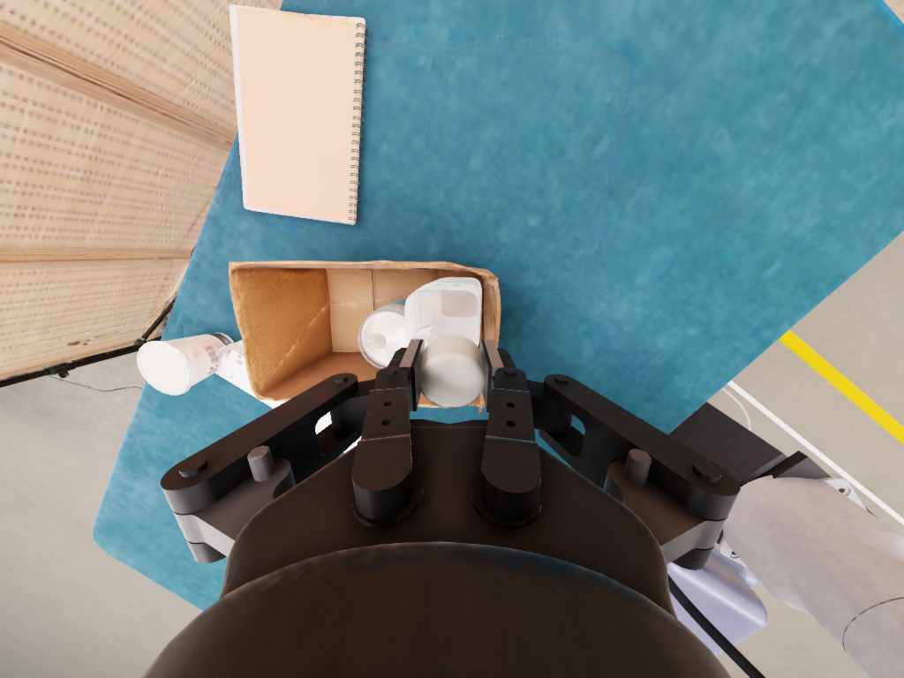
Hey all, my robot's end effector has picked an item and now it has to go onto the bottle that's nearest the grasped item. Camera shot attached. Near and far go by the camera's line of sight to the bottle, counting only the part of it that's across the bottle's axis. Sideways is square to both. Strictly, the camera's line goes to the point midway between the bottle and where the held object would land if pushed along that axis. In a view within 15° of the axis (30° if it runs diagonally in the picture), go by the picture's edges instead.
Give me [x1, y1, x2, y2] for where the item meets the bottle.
[380, 270, 530, 420]
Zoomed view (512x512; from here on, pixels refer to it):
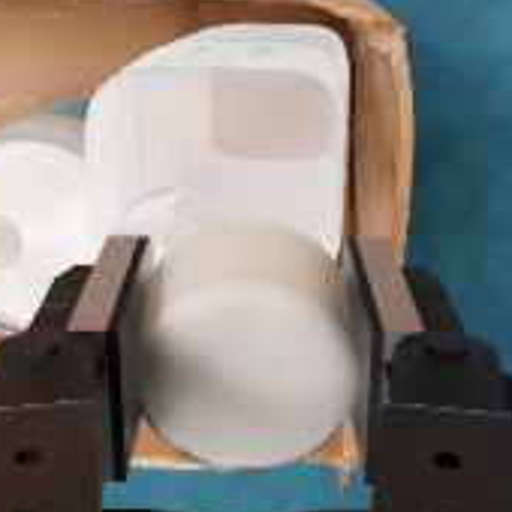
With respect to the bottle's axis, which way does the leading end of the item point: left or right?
left
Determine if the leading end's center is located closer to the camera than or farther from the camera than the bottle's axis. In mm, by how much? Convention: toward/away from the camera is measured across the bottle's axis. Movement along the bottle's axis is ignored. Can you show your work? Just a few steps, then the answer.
Leading end at (247, 311), bottle at (169, 286)
Gap along the axis ≈ 13.5 mm
Pushed straight on, it lands at (256, 283)
Its miss has a component of 38.5 px closer to the camera
Scale that way ≈ 5.48 px/mm
Offset = 38.5 / 5.48 = 7.0 mm
Final answer: closer, 7.0 mm
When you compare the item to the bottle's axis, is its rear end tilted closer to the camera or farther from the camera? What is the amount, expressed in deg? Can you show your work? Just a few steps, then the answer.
Leading end at (247, 311)
20 mm back along its center line: (245, 383)
If it were straight, that would be at (231, 362)
The difference has a component of 14.1 px farther from the camera
At about 6.63 px/mm, that's 14.1 / 6.63 = 2.1 mm
Its rear end leans asin(2.1 / 20) = 6° that way, so its leading end points closer to the camera
Final answer: farther, 6 degrees
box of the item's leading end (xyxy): [144, 218, 350, 396]
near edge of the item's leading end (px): (290, 225)
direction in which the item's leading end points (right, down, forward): [0.02, -0.43, 0.90]
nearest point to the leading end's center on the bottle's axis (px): (152, 313)
